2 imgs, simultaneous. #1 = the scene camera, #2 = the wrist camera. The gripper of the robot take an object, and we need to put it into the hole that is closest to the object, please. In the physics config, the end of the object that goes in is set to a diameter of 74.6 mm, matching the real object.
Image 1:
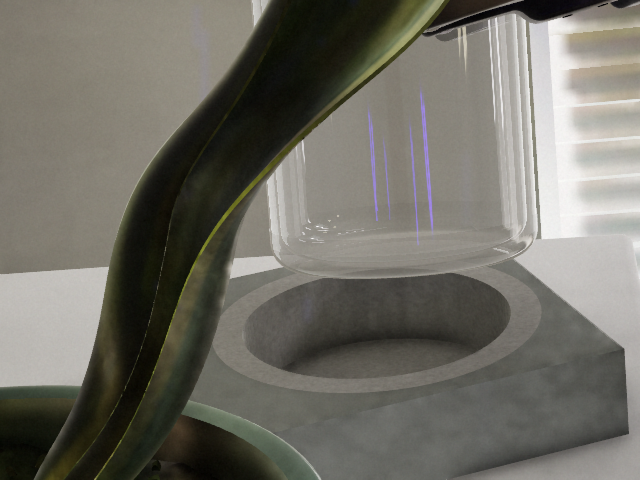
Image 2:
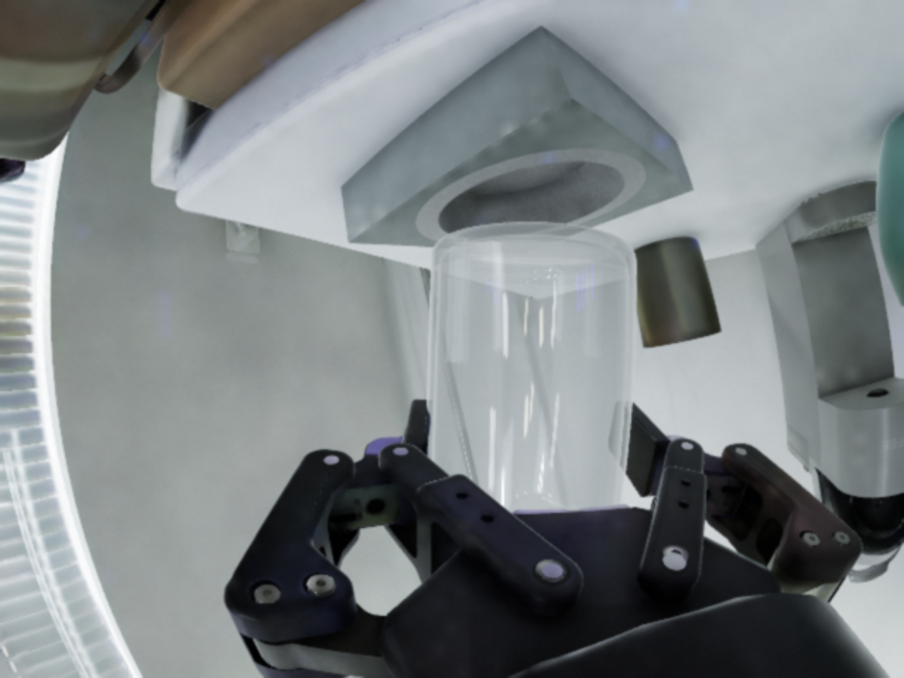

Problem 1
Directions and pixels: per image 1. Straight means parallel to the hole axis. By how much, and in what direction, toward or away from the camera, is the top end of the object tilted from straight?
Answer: 14° away from the camera
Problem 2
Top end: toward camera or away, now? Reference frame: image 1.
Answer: away
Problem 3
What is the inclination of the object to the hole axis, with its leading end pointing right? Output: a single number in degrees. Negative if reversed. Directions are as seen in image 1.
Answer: -1
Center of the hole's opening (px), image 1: (375, 320)
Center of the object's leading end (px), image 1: (405, 260)
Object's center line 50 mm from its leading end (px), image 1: (392, 81)
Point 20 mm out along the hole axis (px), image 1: (369, 255)
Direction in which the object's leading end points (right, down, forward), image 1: [0.07, 0.99, 0.14]
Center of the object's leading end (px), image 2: (533, 242)
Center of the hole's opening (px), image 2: (532, 206)
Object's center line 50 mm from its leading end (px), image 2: (530, 379)
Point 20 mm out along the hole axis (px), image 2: (544, 253)
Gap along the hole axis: 17.2 mm
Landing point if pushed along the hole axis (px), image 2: (523, 200)
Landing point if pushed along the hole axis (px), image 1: (410, 316)
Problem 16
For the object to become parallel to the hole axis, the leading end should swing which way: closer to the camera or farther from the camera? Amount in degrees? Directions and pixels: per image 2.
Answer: Farther, 2°
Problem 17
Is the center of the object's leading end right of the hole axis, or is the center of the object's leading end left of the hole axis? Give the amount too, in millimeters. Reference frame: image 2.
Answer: Left, 3.1 mm
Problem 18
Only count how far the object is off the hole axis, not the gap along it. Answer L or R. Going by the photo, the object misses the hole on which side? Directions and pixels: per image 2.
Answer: L
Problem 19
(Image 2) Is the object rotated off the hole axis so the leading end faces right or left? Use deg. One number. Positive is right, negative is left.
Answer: 13
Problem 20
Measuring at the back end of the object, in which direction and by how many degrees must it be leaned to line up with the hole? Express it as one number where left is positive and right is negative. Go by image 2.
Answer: -13°
